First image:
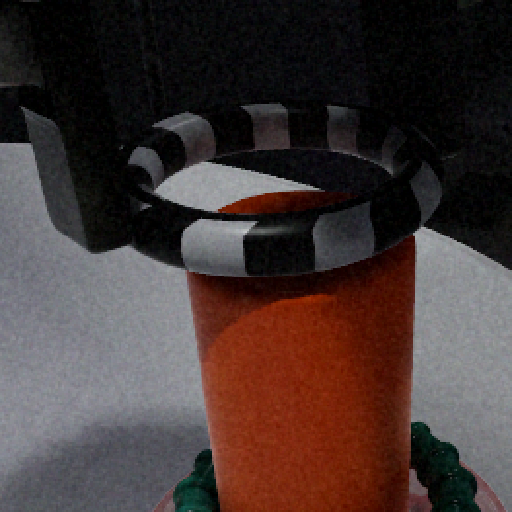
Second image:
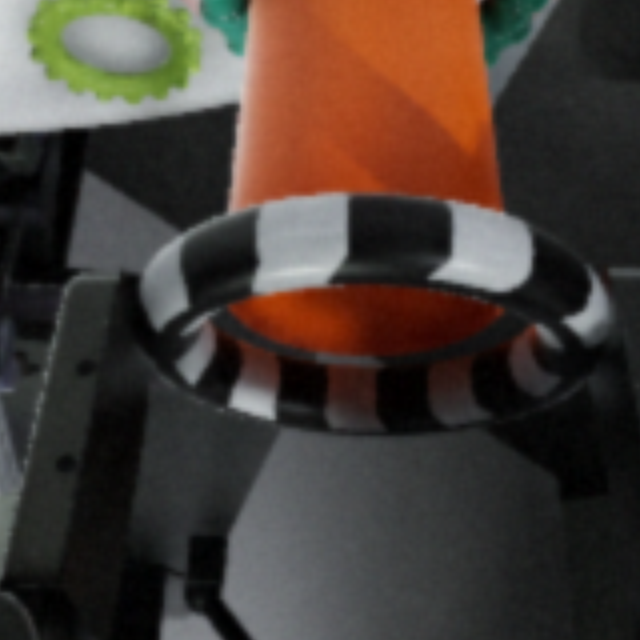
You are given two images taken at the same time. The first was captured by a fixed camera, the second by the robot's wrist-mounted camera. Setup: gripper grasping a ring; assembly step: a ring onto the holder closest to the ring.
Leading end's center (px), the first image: [275, 204]
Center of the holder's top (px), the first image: [300, 231]
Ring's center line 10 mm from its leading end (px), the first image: [271, 152]
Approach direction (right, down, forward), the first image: [-0.02, 0.86, 0.51]
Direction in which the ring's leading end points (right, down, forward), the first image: [-0.01, 0.86, 0.52]
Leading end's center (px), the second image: [366, 293]
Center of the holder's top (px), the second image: [365, 311]
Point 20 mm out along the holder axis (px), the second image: [367, 458]
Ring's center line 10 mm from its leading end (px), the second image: [366, 368]
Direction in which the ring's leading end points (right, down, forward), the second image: [0.03, -0.81, 0.59]
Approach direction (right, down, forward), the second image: [0.02, -0.81, 0.59]
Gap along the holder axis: 2 mm
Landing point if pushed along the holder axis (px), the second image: [366, 283]
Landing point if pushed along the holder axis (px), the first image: [275, 211]
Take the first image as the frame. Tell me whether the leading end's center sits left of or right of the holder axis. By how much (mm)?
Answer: 4 mm left
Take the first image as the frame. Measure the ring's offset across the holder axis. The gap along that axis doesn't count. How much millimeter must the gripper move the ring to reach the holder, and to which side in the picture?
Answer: 4 mm to the right
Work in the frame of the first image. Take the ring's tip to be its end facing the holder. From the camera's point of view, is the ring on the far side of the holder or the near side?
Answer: The far side
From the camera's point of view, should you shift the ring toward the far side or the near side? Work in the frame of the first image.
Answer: The near side
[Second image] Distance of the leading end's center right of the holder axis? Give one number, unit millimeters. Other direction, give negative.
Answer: 0
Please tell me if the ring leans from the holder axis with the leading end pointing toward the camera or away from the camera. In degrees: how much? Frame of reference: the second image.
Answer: 0°
